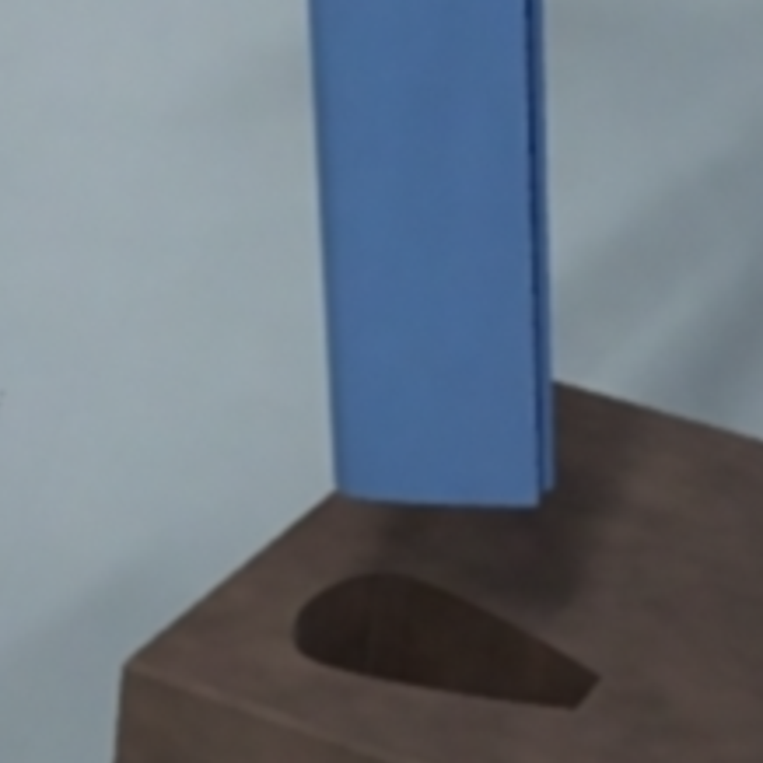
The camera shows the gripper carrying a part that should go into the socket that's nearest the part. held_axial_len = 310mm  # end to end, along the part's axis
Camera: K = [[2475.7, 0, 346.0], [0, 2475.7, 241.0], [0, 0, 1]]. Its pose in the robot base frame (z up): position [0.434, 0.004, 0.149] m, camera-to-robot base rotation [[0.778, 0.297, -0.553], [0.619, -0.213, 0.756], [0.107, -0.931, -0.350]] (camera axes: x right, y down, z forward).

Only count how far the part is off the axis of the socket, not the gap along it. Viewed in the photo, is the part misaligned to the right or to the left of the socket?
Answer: Left
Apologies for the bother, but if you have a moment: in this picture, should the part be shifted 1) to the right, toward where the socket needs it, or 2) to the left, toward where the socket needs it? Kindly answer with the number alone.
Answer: 1
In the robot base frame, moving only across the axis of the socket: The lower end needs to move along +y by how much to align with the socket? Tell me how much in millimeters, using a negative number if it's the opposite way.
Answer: -0.5
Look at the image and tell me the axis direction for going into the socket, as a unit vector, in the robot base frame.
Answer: [0.00, 0.00, -1.00]
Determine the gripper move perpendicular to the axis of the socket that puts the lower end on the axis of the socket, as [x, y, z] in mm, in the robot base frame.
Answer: [2.1, -0.5, 0.0]
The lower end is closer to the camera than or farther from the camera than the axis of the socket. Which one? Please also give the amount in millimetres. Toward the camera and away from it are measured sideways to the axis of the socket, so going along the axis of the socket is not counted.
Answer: 1.6 mm farther
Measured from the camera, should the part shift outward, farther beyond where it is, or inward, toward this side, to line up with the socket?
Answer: Inward
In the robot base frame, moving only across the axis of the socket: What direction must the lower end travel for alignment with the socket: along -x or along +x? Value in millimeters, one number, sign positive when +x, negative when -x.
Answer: 2.1
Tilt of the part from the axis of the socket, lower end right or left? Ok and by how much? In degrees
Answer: 9.0° right
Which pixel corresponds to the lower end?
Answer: (441,480)
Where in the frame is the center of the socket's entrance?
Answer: (446,645)
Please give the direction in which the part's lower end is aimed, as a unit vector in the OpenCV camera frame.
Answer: [0.05, 0.94, 0.33]
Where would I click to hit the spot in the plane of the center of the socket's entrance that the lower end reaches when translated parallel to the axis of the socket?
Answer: (421,628)
